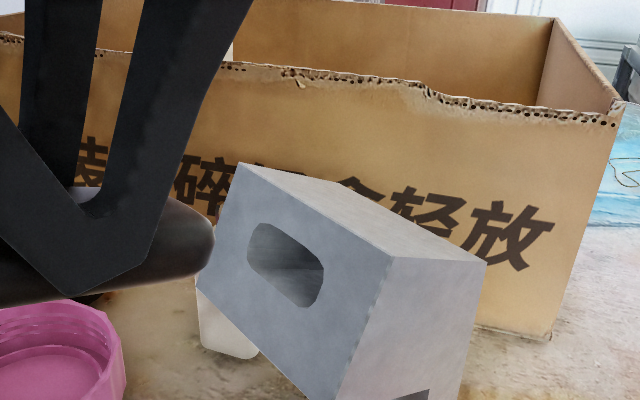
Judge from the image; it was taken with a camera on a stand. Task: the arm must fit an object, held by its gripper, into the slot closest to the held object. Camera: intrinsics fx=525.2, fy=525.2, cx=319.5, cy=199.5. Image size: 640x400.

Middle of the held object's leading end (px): (193, 228)
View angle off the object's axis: 49°
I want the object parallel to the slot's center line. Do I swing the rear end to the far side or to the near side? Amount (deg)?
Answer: 8° to the far side
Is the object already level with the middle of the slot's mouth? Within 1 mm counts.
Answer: No
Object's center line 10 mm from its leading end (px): (157, 231)
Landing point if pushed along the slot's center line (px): (285, 236)
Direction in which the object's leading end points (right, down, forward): [0.57, 0.00, 0.82]
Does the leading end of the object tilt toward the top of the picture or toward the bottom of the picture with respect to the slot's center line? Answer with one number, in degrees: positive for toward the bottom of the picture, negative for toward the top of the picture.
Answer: -7
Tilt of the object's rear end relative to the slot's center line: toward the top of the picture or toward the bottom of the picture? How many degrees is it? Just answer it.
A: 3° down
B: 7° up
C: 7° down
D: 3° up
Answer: C
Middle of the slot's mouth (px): (282, 262)
